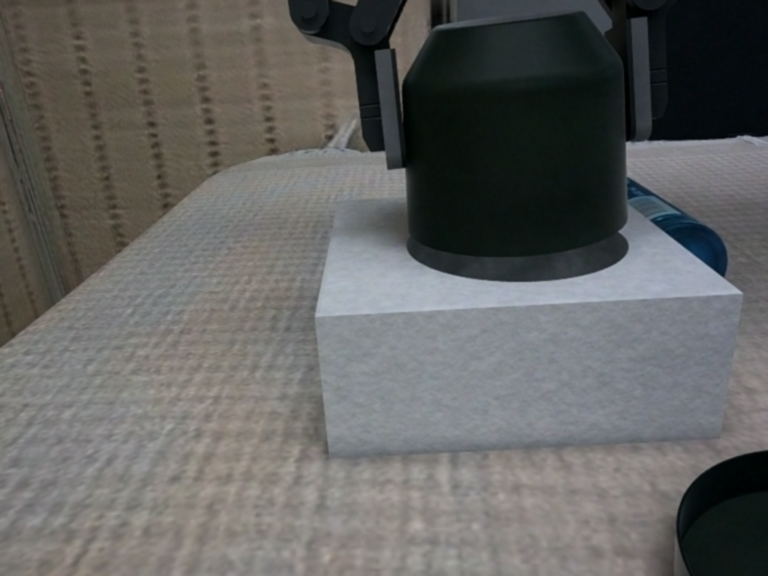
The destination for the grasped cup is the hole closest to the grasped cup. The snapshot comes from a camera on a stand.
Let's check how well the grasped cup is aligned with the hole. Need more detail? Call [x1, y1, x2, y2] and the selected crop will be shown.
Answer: [338, 0, 768, 430]
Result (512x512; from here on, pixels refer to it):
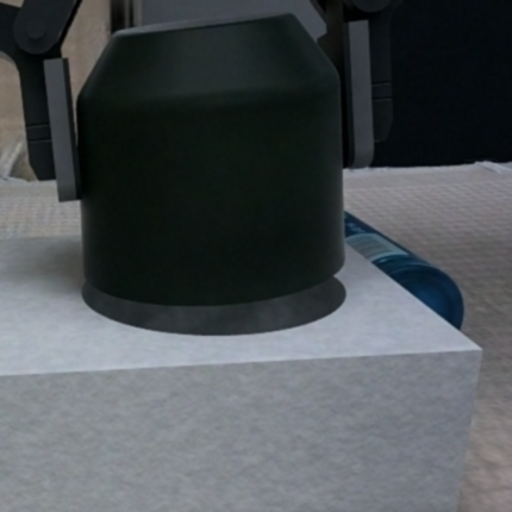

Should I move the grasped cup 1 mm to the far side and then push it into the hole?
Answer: No. That move goes the wrong way. Swing the grasped cup's top 3° right, pivoting on its bottom. Shift the grasped cup 1 mm to the near side. Then push it straight in.
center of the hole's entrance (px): [209, 287]
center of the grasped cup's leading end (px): [209, 259]
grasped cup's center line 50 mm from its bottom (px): [203, 86]
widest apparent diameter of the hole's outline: 264 px
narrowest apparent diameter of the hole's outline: 85 px
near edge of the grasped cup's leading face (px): [209, 306]
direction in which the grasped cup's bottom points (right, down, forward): [0.11, 0.91, 0.39]
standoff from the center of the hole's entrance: 8 mm
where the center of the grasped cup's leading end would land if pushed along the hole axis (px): [209, 285]
